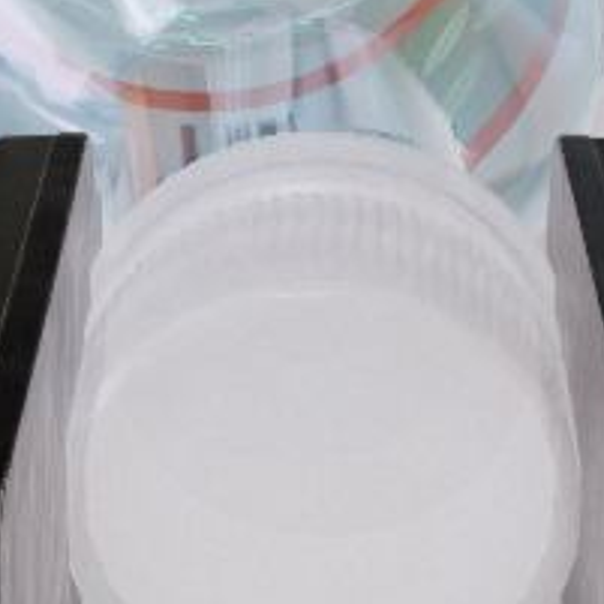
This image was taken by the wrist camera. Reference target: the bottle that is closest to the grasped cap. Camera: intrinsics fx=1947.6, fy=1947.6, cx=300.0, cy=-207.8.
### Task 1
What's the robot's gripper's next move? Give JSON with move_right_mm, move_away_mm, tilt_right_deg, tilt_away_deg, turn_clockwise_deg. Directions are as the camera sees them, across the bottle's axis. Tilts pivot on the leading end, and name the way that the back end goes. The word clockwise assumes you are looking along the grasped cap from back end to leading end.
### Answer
{"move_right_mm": -0.5, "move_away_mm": 1.5, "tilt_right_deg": 7, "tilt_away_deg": 2, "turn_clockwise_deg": 0}
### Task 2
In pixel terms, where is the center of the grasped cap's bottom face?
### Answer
(321,357)
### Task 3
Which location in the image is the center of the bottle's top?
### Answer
(302,301)
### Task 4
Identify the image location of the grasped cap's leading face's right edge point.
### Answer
(568,321)
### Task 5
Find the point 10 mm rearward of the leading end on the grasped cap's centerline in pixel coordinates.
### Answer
(319,462)
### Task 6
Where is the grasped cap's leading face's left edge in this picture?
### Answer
(78,392)
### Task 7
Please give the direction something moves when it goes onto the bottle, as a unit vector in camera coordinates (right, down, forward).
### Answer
[-0.10, -0.28, 0.96]
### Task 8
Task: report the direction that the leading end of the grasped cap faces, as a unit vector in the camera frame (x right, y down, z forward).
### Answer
[0.02, -0.27, 0.96]
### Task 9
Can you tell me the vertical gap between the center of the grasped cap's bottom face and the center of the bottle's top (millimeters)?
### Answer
8.6
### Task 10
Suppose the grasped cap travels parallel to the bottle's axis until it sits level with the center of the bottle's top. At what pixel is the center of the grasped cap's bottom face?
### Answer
(306,279)
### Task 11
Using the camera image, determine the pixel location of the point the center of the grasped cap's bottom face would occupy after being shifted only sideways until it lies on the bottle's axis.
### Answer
(317,380)
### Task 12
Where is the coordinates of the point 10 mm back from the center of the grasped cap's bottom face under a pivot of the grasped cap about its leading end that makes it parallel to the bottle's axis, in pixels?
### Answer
(342,463)
